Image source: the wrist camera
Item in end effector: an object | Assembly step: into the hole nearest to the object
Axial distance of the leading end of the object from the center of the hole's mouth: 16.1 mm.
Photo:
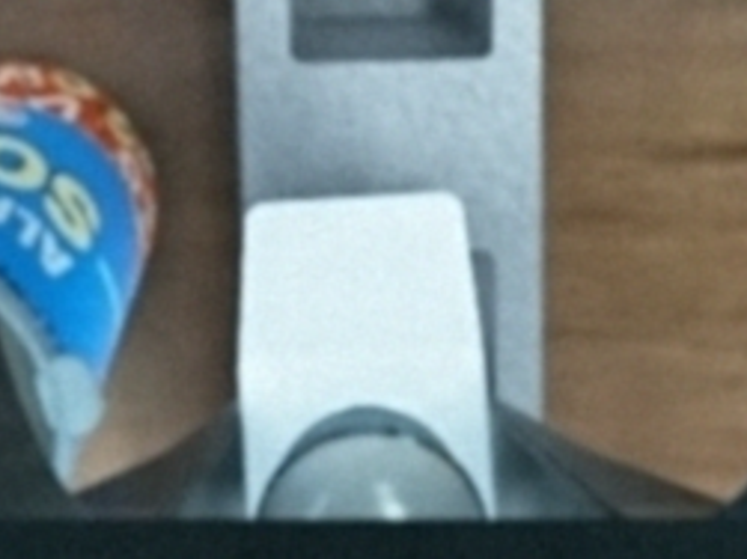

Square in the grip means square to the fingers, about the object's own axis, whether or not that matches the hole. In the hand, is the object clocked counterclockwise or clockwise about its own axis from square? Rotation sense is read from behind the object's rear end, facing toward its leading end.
counterclockwise
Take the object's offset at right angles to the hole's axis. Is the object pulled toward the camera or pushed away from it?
pulled
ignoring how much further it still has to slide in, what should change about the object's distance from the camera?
make it farther
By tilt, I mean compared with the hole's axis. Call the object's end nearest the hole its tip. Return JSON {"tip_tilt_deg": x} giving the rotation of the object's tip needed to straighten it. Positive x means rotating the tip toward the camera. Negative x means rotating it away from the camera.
{"tip_tilt_deg": 8}
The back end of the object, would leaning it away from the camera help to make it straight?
Yes
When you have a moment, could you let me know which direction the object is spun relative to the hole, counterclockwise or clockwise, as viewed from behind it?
Counterclockwise
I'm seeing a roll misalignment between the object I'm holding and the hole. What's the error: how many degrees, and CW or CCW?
3° CCW
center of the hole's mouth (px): [396, 345]
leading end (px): [359, 302]
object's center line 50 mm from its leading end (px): [368, 466]
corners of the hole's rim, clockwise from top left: [294, 252], [495, 248], [497, 436], [299, 439]
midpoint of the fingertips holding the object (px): [358, 425]
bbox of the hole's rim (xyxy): [294, 248, 497, 439]
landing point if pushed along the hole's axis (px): [356, 256]
